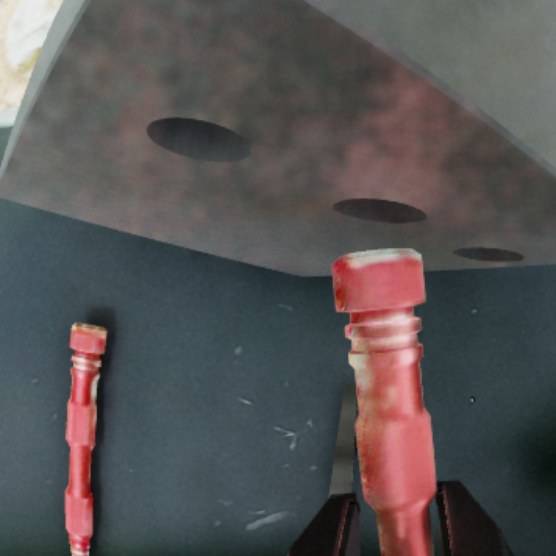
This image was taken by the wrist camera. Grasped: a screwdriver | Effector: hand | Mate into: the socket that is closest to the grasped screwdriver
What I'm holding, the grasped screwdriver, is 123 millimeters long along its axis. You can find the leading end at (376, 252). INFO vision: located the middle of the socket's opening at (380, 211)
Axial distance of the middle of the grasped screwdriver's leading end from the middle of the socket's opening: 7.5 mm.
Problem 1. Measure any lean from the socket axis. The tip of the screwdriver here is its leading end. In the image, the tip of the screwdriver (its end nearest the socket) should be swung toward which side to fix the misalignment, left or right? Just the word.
right

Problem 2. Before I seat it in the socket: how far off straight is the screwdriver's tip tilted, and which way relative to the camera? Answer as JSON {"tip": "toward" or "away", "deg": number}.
{"tip": "toward", "deg": 6}

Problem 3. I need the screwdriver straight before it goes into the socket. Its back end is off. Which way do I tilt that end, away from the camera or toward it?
Toward the camera.
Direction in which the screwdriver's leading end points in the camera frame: [-0.10, -0.99, 0.09]
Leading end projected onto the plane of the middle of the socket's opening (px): (380, 211)
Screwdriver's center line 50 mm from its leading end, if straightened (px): (346, 535)
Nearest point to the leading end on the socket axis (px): (375, 252)
